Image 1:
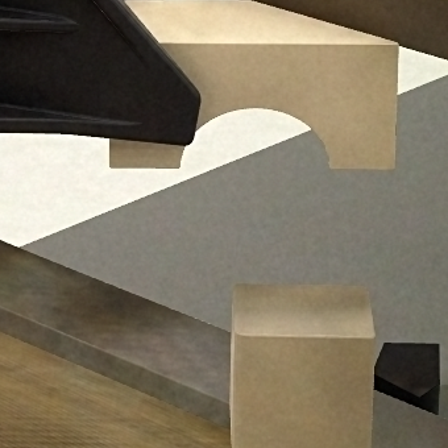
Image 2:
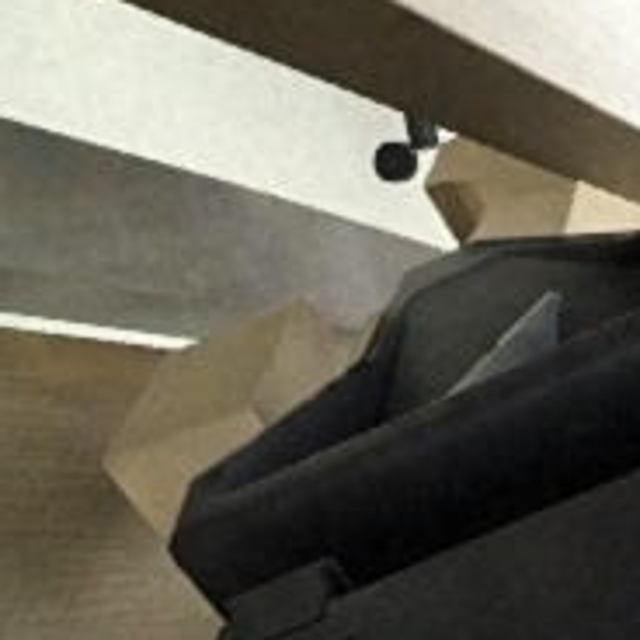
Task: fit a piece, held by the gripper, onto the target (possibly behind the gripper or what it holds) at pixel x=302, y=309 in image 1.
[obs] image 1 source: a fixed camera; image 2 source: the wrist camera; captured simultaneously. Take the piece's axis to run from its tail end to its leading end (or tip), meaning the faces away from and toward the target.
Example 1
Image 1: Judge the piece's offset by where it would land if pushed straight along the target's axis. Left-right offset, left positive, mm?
12.5 mm

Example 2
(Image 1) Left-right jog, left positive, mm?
-12.5 mm

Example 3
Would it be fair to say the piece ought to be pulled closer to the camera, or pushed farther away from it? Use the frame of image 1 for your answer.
pulled

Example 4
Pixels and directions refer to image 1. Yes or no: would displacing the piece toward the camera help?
Yes

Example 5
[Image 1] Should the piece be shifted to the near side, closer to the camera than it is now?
Yes
